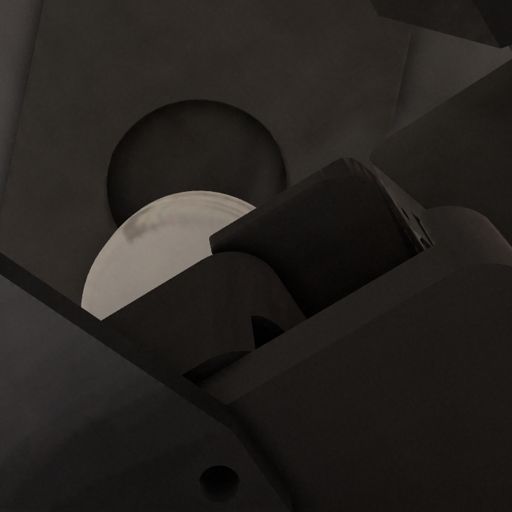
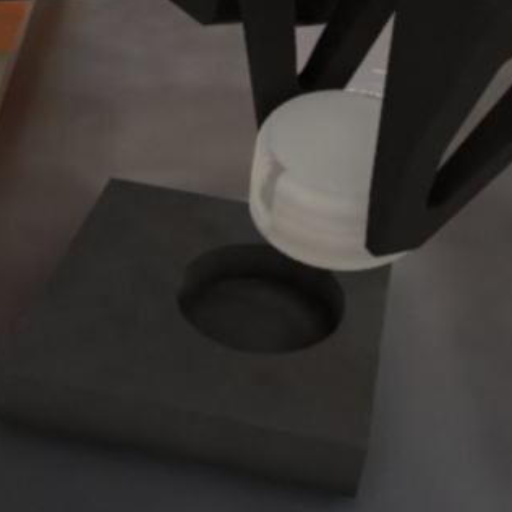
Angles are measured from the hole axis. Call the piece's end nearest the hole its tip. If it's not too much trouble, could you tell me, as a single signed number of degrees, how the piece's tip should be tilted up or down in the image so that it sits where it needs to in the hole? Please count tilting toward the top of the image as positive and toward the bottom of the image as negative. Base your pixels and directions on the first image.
+3°
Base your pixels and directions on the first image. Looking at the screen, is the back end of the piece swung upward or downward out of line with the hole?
upward
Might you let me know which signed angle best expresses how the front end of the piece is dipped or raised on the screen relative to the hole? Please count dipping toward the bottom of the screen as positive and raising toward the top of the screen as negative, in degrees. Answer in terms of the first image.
+3°
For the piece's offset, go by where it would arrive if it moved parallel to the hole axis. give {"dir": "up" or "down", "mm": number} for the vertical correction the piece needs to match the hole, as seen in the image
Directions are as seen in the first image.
{"dir": "up", "mm": 15.5}
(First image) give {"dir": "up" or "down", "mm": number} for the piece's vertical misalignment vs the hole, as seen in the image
{"dir": "down", "mm": 15.5}
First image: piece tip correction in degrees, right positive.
-9
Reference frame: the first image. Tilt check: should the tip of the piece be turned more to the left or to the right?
left
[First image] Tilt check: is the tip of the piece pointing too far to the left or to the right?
right
